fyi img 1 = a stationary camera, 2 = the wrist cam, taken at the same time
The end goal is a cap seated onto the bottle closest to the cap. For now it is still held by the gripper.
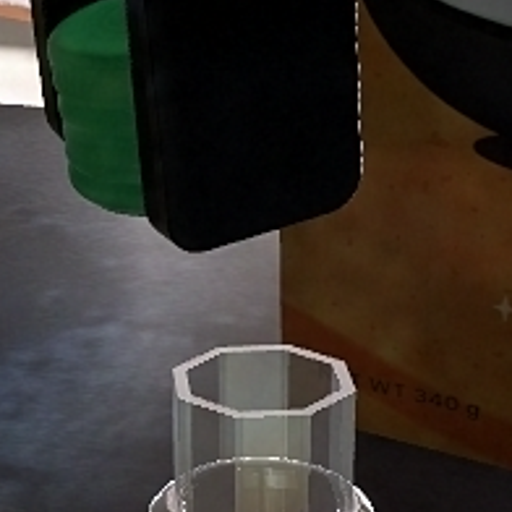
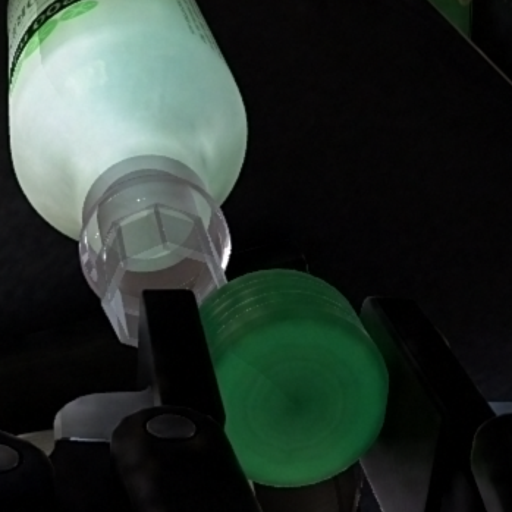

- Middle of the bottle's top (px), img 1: x=262, y=379
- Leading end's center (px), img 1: x=188, y=172
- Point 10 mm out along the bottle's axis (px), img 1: x=263, y=292
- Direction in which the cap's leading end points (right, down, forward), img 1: [0.19, 0.86, 0.48]
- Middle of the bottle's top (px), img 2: x=167, y=300
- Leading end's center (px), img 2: x=269, y=351
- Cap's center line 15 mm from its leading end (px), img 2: x=289, y=394
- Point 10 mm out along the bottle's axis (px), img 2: x=174, y=333
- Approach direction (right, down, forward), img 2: [-0.03, -0.51, 0.86]
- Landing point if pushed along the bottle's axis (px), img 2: x=244, y=281
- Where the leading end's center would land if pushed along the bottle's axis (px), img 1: x=190, y=346
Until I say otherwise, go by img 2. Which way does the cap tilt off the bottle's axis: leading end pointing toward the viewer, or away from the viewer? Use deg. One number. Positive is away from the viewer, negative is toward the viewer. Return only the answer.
9.8
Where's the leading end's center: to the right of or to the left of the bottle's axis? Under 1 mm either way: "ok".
Right
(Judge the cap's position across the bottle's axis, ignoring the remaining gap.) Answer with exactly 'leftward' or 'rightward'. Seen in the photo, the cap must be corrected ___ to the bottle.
leftward
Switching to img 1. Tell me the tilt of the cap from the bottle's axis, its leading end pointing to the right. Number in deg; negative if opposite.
8.1
